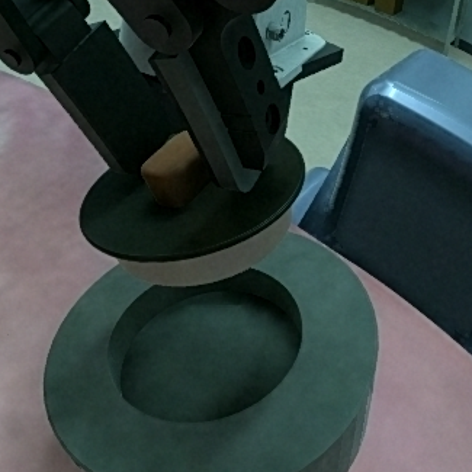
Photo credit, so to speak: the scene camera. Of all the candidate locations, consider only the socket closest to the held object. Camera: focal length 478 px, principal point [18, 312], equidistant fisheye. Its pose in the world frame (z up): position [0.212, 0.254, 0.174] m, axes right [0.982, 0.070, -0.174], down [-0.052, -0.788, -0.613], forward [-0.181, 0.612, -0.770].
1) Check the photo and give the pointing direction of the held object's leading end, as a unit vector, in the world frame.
[0.32, -0.16, -0.93]
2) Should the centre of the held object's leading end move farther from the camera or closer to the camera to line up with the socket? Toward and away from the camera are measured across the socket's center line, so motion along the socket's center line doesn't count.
closer
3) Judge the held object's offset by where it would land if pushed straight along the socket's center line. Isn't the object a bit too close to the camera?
No
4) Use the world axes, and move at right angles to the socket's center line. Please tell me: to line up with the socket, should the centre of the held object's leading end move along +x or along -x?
-x
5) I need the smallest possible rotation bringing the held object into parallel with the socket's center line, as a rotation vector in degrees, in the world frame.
[1, 0, 0]
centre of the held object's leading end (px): [201, 222]
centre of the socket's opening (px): [201, 333]
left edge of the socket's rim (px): [107, 360]
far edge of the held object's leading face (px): [183, 179]
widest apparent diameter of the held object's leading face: 183 px
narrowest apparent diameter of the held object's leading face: 108 px
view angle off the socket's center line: 43 degrees
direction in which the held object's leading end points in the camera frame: [0.46, 0.68, 0.57]
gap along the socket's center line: 32.4 mm
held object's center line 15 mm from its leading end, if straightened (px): [185, 175]
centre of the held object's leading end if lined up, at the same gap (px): [173, 251]
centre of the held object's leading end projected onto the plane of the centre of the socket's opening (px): [225, 305]
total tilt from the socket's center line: 1 degree
